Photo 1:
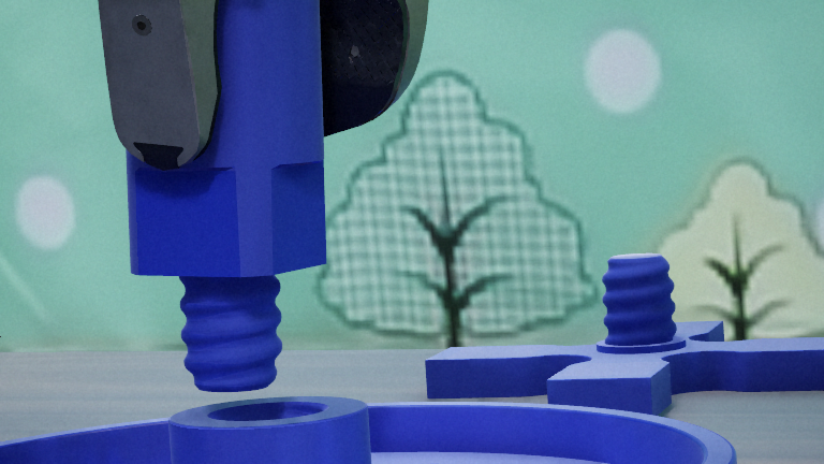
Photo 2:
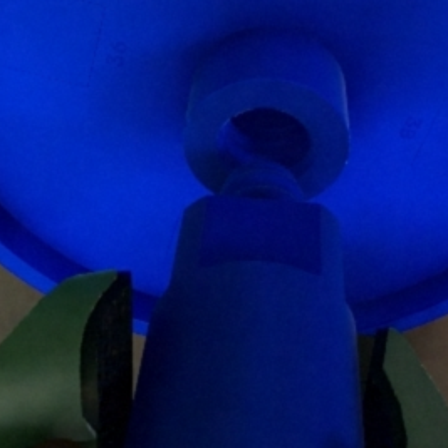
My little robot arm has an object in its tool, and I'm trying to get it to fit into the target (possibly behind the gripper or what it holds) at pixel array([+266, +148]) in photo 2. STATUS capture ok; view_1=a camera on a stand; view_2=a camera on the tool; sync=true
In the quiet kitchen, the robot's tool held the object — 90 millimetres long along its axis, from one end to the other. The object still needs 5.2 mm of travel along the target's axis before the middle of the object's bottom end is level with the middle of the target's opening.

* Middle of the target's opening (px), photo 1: (266, 411)
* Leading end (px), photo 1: (234, 387)
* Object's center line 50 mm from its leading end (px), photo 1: (226, 159)
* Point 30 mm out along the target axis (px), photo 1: (257, 274)
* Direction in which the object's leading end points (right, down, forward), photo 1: [0.03, 1.00, 0.08]
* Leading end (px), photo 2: (262, 184)
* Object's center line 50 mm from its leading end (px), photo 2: (253, 337)
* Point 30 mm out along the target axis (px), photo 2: (262, 230)
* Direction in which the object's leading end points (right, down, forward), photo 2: [-0.03, -0.53, 0.85]
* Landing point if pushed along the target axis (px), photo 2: (263, 171)
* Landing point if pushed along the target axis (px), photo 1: (236, 410)
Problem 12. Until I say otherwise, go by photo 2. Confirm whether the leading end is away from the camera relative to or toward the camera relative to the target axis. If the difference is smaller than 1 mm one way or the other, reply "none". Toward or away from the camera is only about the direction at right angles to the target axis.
Away
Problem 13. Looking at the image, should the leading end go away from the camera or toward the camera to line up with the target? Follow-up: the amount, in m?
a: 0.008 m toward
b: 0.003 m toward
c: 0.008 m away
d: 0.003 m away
a
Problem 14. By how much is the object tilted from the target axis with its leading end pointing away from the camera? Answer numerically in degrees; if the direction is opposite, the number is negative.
1.8
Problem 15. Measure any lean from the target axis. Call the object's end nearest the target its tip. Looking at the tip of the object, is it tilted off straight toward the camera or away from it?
Away
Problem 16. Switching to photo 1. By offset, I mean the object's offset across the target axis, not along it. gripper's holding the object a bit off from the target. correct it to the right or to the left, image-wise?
to the right
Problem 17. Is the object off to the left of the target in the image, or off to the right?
It's off to the left.
